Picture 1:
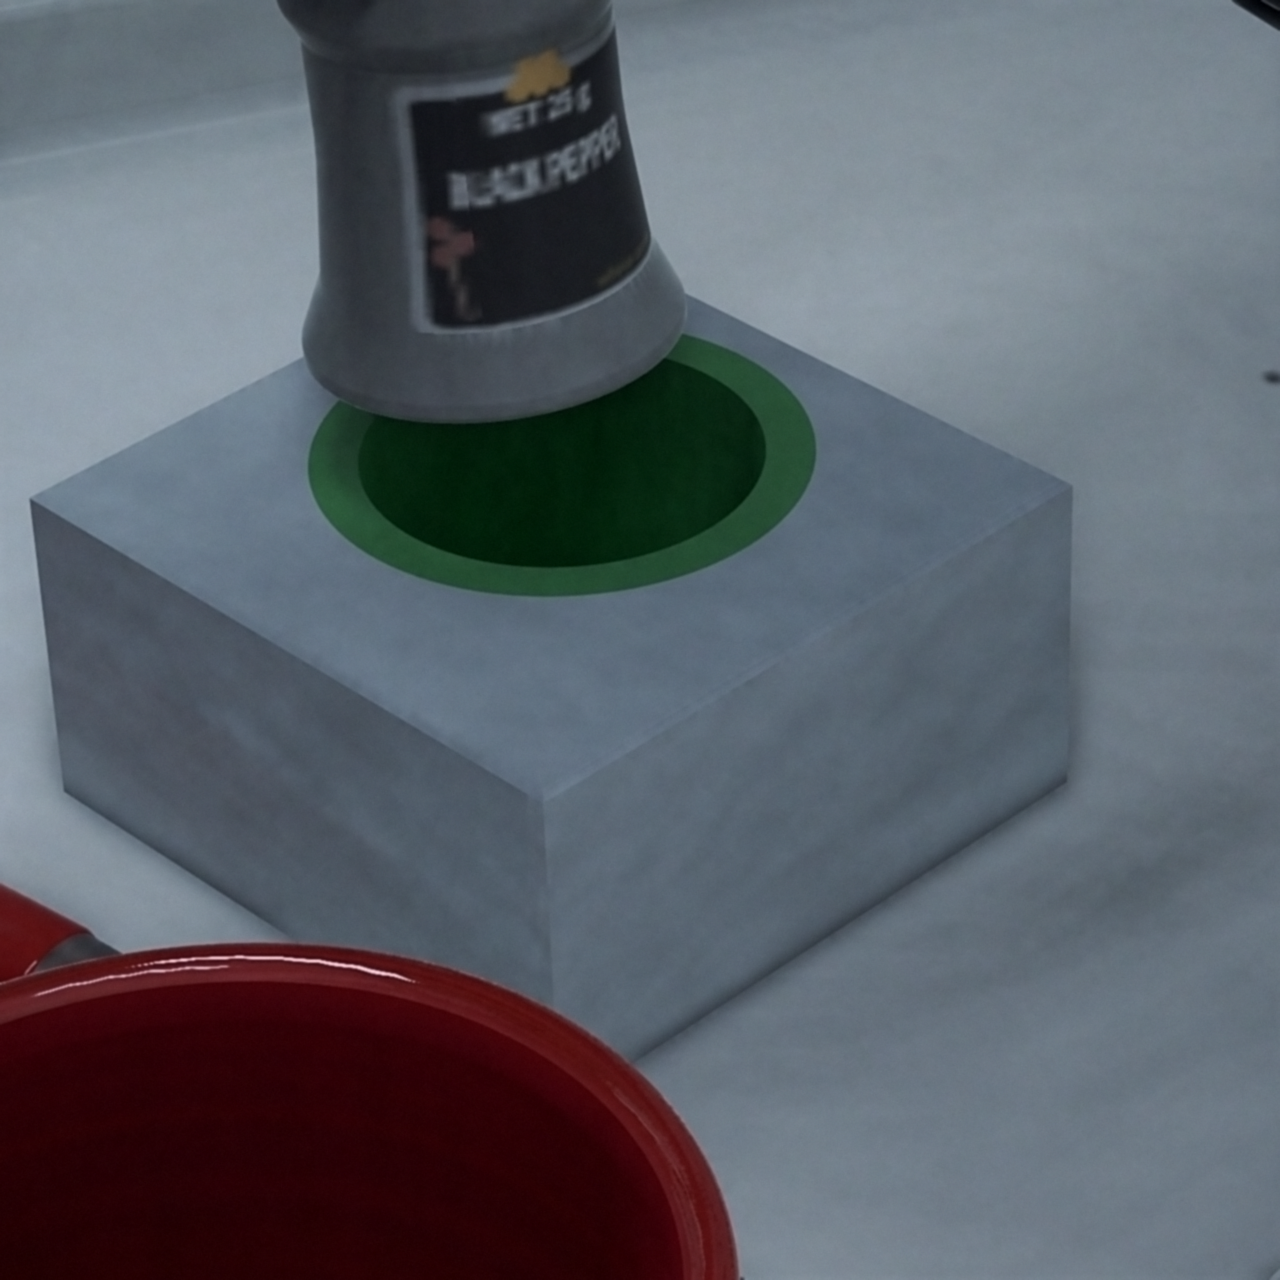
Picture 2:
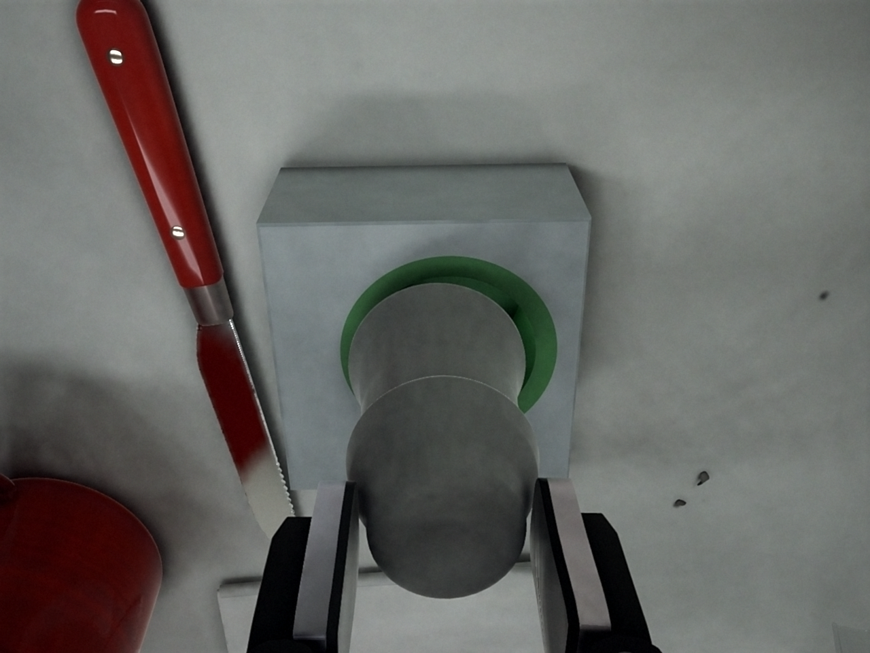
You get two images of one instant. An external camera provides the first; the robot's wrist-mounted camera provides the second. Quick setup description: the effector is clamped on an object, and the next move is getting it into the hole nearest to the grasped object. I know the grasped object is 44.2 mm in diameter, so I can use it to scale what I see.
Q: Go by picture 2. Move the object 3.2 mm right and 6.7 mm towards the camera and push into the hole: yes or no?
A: No. That move goes the wrong way. Tilt the object's rear end 6° away from the camera, pivoting on its leading end. Move the object 3.2 mm right and 6.7 mm away from the camera. Then slide it straight in.
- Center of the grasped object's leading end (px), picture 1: (495, 335)
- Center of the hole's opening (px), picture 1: (561, 453)
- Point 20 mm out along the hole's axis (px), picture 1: (554, 305)
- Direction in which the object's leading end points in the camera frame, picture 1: [0.10, 0.86, 0.50]
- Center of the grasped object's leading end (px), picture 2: (436, 363)
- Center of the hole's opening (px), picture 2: (448, 354)
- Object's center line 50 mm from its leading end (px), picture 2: (443, 476)
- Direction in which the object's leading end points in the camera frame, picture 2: [-0.02, -0.40, 0.91]
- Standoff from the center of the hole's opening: 14.8 mm
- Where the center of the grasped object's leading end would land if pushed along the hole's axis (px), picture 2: (435, 334)
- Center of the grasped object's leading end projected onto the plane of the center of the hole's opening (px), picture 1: (501, 444)
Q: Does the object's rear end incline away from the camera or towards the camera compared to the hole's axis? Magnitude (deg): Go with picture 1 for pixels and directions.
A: Away, 5°
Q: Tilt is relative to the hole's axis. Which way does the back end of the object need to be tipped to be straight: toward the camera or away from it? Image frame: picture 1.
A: The back end needs to be tipped toward the camera.
